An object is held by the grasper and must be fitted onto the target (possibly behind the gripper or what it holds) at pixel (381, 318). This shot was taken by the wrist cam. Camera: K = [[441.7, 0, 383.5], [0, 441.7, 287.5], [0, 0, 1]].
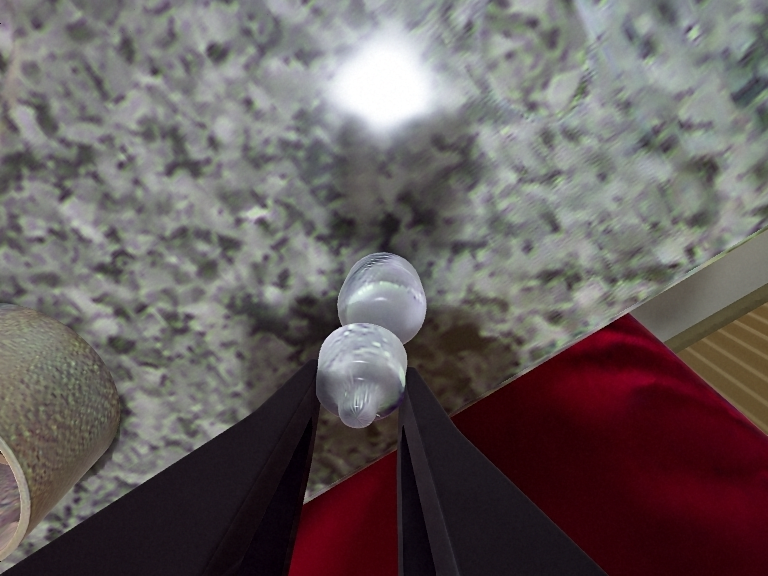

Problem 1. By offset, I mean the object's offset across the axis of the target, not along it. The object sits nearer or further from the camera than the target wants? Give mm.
Further, 2 mm.

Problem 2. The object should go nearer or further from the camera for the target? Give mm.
Nearer, 2 mm.

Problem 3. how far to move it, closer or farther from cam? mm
closer, 2 mm

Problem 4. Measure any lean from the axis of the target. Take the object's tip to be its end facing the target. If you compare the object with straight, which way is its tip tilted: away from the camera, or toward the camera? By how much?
Toward the camera, 13 degrees

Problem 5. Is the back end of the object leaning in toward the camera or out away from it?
away

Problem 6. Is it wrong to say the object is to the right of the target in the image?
Yes

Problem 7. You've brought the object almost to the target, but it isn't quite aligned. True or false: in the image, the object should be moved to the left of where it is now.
False

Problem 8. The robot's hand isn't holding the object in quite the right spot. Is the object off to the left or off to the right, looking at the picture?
It's off to the left.
